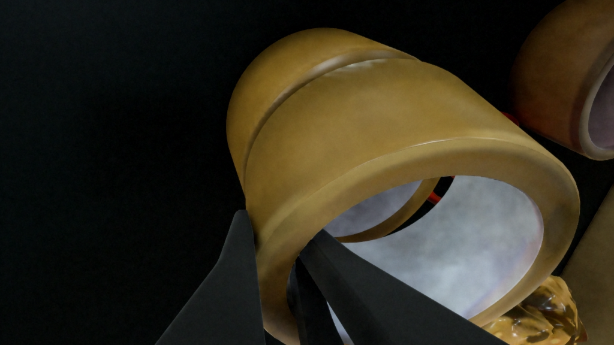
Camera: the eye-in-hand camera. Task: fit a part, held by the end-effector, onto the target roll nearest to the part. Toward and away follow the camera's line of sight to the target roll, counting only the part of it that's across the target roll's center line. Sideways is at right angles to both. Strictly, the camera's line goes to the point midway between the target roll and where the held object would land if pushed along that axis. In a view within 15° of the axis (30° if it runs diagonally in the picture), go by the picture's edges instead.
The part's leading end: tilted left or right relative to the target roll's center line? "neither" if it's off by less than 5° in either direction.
Right

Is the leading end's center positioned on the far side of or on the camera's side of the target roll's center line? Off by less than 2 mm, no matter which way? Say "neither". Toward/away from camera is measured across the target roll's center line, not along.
neither

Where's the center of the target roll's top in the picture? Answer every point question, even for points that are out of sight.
x=356, y=165

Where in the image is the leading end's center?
x=368, y=177

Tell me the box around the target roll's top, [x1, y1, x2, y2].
[242, 47, 455, 254]

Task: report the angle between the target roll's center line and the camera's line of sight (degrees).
39.4°

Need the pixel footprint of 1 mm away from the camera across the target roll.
1.9

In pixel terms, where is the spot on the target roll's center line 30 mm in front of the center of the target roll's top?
x=393, y=205

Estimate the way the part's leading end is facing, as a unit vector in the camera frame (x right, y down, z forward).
[-0.15, -0.60, 0.79]

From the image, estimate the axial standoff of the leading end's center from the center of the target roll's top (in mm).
11 mm

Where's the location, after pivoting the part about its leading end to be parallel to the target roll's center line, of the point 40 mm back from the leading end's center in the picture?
x=429, y=243

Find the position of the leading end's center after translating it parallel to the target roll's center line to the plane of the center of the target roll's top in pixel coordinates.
x=356, y=164

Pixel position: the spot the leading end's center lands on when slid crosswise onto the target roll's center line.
x=368, y=178
